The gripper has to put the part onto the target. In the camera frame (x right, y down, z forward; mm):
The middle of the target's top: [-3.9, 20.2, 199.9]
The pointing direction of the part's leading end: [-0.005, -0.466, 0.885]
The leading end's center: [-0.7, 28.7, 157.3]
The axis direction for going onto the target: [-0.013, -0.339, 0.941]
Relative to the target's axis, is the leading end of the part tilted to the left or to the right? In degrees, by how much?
0°
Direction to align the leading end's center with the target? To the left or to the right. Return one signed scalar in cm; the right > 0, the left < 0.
-0.26
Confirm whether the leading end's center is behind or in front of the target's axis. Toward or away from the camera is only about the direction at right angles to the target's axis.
In front
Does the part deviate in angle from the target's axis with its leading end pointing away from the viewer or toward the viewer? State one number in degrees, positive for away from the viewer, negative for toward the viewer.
-8
